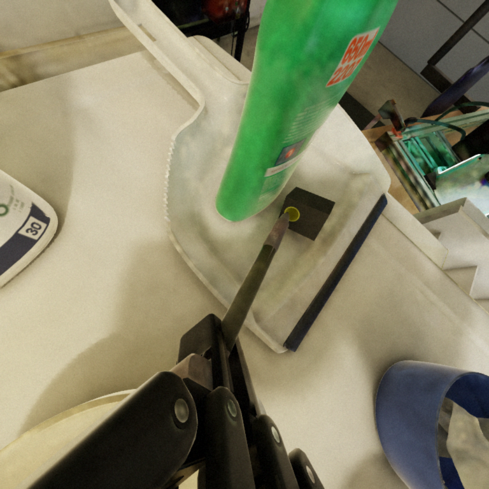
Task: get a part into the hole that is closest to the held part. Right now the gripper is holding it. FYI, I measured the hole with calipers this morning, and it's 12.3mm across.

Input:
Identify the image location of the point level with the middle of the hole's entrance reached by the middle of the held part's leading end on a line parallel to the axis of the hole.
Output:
(290, 209)
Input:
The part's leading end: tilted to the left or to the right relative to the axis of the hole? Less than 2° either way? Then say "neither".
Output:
Left
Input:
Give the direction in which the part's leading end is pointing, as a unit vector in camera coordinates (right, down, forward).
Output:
[0.42, -0.64, 0.64]
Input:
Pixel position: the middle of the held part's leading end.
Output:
(287, 213)
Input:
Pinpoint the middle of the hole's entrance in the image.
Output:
(291, 214)
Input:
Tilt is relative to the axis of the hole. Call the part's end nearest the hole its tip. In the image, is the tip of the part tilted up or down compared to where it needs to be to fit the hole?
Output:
up
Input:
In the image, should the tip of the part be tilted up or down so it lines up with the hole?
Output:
down
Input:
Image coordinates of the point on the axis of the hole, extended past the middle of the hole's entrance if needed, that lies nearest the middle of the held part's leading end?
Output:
(288, 218)
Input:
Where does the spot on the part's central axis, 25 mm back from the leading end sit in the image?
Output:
(278, 230)
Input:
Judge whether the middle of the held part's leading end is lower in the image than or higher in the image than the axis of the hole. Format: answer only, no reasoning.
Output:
Higher
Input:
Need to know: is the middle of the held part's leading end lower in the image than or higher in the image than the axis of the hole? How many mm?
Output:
Higher, 4.5 mm
